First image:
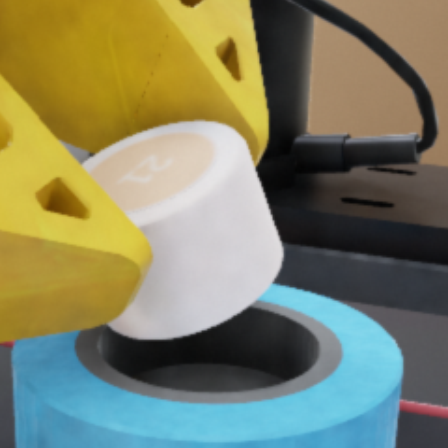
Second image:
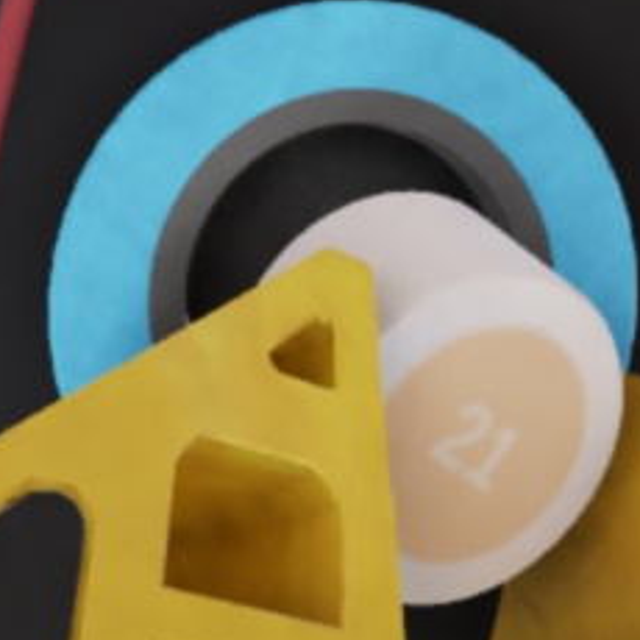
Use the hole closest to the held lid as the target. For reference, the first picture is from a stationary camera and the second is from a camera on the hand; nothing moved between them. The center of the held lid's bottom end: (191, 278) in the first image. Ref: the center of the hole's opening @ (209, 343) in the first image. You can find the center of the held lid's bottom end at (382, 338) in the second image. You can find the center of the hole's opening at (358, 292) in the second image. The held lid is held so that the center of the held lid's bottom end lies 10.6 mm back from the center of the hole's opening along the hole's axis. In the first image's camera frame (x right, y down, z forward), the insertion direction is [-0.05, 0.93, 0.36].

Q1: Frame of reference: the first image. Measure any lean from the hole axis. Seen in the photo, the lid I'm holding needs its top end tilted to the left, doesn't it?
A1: No

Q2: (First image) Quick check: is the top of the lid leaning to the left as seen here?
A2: Yes.

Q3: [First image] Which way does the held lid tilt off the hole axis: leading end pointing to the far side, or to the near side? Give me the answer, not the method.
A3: Far side
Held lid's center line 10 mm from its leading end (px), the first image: (168, 223)
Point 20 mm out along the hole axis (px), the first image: (213, 216)
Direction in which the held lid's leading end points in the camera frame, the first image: [0.29, 0.77, 0.57]
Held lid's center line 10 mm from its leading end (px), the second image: (430, 391)
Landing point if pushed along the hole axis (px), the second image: (366, 322)
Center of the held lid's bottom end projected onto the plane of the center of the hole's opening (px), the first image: (190, 343)

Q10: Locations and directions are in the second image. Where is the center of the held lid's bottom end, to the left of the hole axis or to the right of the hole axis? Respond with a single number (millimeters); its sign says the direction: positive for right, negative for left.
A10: 0.8

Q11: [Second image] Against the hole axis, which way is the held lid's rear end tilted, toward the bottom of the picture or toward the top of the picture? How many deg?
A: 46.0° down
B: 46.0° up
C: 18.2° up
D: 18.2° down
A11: D

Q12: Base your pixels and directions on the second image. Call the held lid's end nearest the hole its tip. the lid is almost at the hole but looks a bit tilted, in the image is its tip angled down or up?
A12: its tip is angled up.
